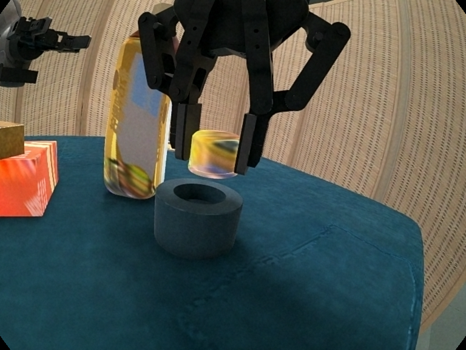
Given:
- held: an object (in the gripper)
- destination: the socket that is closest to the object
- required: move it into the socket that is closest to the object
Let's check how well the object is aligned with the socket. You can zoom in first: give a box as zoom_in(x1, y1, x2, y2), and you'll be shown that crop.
zoom_in(140, 110, 270, 240)
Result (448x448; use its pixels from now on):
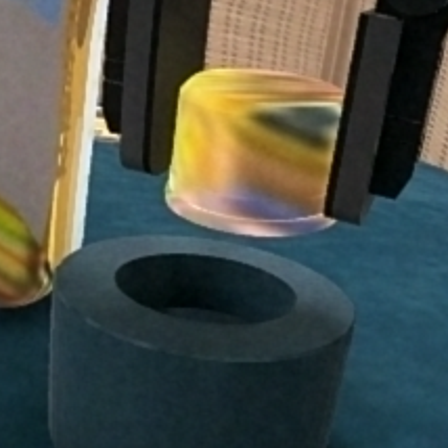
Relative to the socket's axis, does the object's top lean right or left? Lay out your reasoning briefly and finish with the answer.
Lower end at (253, 200)
20 mm back along its center line: (265, 103)
If it were straight, that would be at (270, 102)
The difference has a component of 5.1 px left
At about 5.22 px/mm, that's 5.1 / 5.22 = 1.0 mm
Its top leans asin(1.0 / 20) = 3° that way, so its lower end points right
=> left
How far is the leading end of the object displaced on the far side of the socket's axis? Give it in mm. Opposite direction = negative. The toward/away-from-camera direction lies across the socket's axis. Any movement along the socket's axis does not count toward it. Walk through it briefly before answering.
Lower end at (253, 200), socket at (206, 285)
Gap along the axis ≈ 21.4 mm
Pushed straight in, it lands at (237, 299)
Its miss has a component of 9.1 px closer to the camera
Scale that way ≈ 1.77 px/mm
Offset = 9.1 / 1.77 = 5.1 mm
=> -5.1
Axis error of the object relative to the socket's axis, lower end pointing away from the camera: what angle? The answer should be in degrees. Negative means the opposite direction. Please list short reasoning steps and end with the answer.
If it were straight, the object would be seen about 76° from end-on
It's seen about 67° from end-on
Its top leans 76 - 67 = 9° closer to the camera, so its lower end points farther from the camera
=> 9
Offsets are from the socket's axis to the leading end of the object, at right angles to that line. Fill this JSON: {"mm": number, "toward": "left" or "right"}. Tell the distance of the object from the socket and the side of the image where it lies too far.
{"mm": 6.9, "toward": "right"}
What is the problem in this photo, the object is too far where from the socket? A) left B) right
B
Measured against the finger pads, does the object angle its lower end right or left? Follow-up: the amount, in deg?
1° right
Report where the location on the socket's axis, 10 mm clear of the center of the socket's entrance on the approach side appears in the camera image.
(212, 241)
